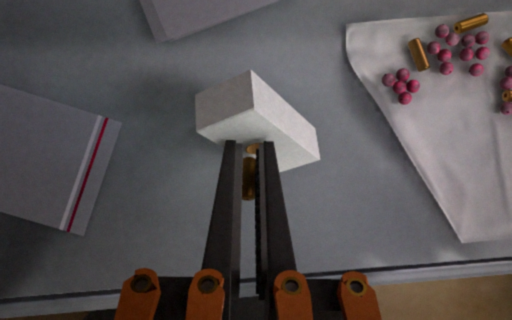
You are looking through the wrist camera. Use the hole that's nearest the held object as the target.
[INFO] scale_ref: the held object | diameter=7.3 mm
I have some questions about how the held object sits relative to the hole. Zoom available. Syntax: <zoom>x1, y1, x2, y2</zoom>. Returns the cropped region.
<zoom>200, 110, 300, 210</zoom>
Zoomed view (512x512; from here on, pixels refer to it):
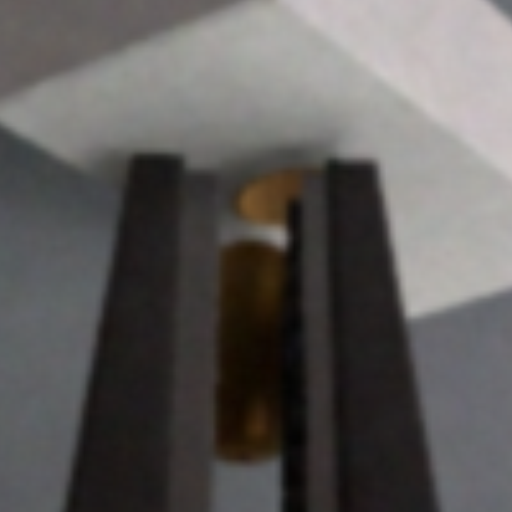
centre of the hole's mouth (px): (300, 198)
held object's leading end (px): (253, 250)
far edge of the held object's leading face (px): (256, 264)
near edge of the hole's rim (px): (299, 170)
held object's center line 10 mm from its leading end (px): (247, 355)
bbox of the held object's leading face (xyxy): [214, 236, 293, 264]
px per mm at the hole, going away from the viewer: 4.8
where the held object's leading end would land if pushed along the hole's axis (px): (251, 216)

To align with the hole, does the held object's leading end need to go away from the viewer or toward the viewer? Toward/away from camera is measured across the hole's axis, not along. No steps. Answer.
toward

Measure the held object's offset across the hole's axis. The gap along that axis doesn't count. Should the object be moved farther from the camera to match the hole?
No

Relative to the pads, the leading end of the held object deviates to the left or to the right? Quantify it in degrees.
right, 3°

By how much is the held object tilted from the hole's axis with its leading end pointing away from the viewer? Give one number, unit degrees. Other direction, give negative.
-4

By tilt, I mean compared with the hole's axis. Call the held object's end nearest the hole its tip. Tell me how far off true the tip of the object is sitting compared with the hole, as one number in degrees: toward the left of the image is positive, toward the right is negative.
-8°

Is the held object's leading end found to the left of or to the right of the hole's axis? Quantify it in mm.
left, 4.7 mm

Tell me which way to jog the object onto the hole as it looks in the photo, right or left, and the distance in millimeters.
Right, 4.7 millimeters
